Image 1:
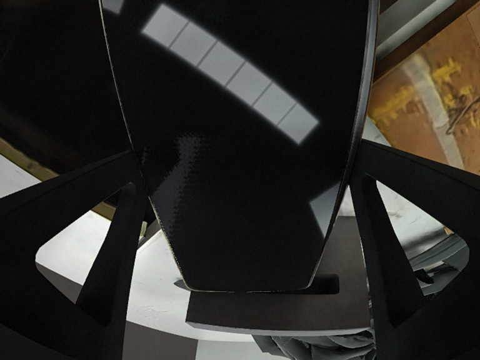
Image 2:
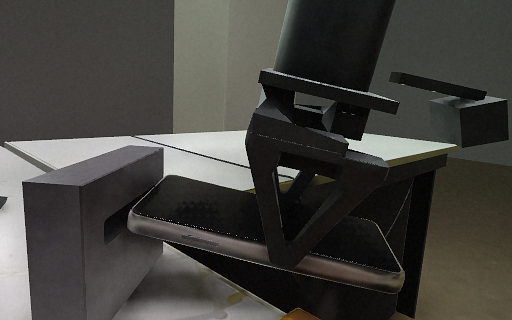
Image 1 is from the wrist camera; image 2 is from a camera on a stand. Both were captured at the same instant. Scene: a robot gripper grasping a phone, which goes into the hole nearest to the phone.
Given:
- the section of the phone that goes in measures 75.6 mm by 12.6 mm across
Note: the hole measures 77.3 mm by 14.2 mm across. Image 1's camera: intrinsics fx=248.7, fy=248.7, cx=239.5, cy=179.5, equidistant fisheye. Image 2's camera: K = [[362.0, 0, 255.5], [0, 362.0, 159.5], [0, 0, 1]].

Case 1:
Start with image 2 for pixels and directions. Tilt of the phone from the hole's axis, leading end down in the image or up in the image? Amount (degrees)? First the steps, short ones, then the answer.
Leading end at [147, 197]
50 mm back along its center line: [220, 214]
If it were straight, that would be at [221, 203]
The difference has a component of 11.5 px down in the image
At about 1.52 px/mm, that's 11.5 / 1.52 = 7.6 mm
Its back end leans asin(7.6 / 50) = 9° that way, so its leading end points up in the image
Answer: 9° up

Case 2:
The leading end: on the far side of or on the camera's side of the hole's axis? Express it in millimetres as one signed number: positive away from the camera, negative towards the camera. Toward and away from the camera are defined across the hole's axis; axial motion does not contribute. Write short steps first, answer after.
Image 2: leading end at [147, 197], hole at [134, 210]
Image 1: leading end at [249, 284], hole at [280, 283]
Let g be the gap along the axis, d the offset away from image 2's camera, and s the offset downward in image 2
s ≈ -8.4 mm
In image 2 it looks 7.3 mm out along the axis: 0.93 g + 0.37 d + 0.01 s = 7.3
In image 1 it looks -17.8 mm across the axis (right is positive): -1.0 d + 0.03 s = -17.8
Solving: g = 1.0 mm, d = 17.5 mm
Answer: 17.5

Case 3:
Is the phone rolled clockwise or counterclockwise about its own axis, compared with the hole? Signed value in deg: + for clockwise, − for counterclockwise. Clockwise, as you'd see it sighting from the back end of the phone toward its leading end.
-5

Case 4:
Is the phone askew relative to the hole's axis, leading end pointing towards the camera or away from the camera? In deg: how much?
4° towards
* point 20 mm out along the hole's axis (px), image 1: [284, 272]
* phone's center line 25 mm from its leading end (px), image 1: [248, 263]
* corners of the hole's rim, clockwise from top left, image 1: [220, 268], [338, 273], [340, 294], [217, 289]
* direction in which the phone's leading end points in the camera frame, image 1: [0.04, 0.78, 0.63]
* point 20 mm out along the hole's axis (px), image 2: [166, 212]
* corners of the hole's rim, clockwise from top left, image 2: [103, 220], [156, 183], [156, 202], [104, 246]
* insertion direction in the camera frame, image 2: [-1.00, -0.07, 0.07]
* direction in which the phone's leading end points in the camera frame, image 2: [-0.97, -0.22, 0.01]
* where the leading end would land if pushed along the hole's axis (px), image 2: [146, 197]
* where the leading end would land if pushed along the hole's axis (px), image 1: [249, 285]
